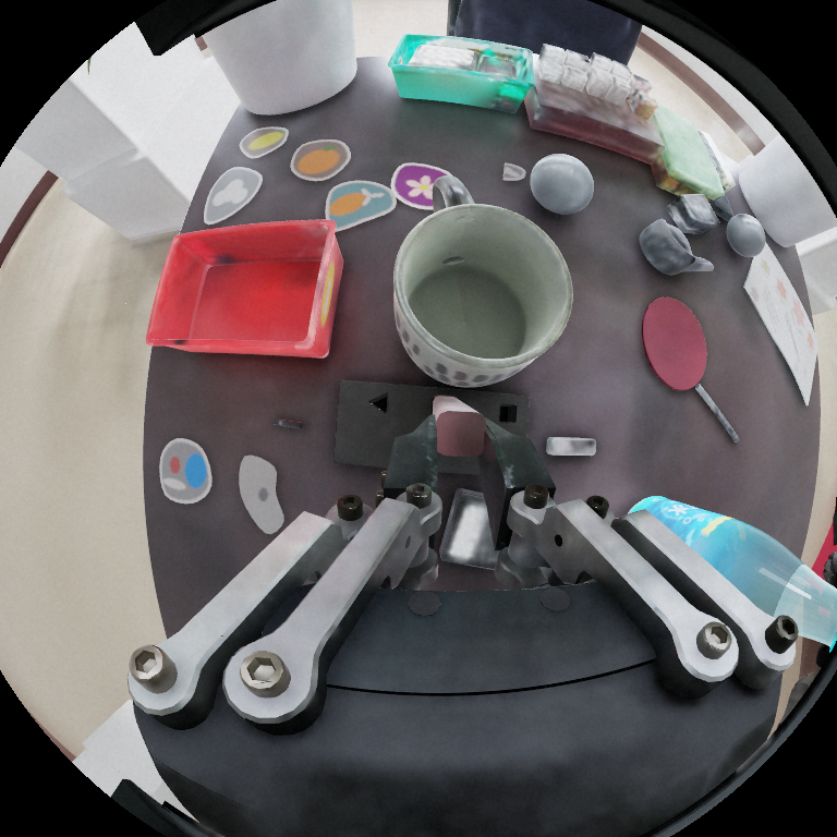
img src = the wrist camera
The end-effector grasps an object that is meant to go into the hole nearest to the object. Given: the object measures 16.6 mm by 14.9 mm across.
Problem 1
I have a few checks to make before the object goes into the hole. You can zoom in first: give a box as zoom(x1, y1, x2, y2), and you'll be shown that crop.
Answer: zoom(400, 360, 510, 470)
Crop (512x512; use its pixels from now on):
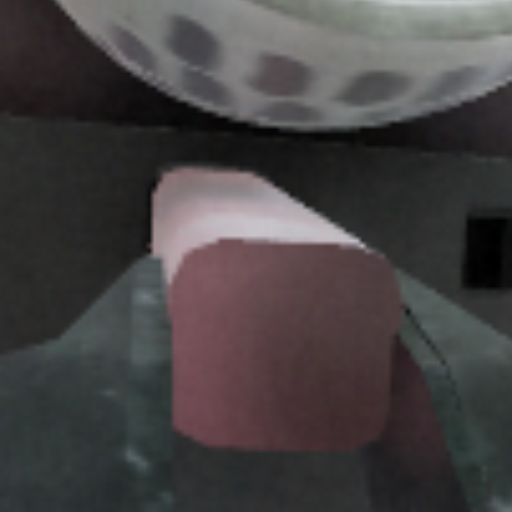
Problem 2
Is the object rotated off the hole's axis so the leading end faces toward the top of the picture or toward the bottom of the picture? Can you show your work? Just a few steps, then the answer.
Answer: Leading end at (211, 222)
50 mm back along its center line: (231, 258)
If it were straight, that would be at (250, 202)
The difference has a component of 56.0 px toward the bottom of the picture
At about 9.12 px/mm, that's 56.0 / 9.12 = 6.1 mm
Its back end leans asin(6.1 / 50) = 7° that way, so its leading end points toward the top of the picture
Answer: up
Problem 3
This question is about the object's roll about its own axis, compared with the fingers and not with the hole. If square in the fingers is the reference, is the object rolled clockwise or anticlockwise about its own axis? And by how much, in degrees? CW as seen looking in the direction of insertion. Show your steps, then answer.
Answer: Across its leading end, its midline runs from (152, 219) to (269, 225)
Square in the fingers, that would run from (152, 220) to (269, 224)
So it's rolled about 1° clockwise
Answer: clockwise, 1°
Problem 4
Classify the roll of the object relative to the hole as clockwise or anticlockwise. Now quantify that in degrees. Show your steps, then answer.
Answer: Across its leading end, its midline runs from (152, 219) to (269, 225)
Matched to the hole, that would run from (152, 218) to (269, 227)
So it's rolled about 2° anticlockwise
Answer: anticlockwise, 2°
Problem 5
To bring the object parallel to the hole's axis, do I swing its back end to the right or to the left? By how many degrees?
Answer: right, 2°
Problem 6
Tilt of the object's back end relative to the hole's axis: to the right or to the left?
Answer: left
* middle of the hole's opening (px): (211, 223)
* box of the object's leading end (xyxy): [151, 168, 270, 276]
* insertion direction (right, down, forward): [-0.01, 0.01, 1.00]
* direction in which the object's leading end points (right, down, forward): [0.03, -0.11, 0.99]
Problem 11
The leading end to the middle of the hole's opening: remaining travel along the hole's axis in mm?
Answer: Can't tell exactly when looking along the axis: probably 0 to 20 mm. A side view would settle it.
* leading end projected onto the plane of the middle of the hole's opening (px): (210, 223)
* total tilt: 7°
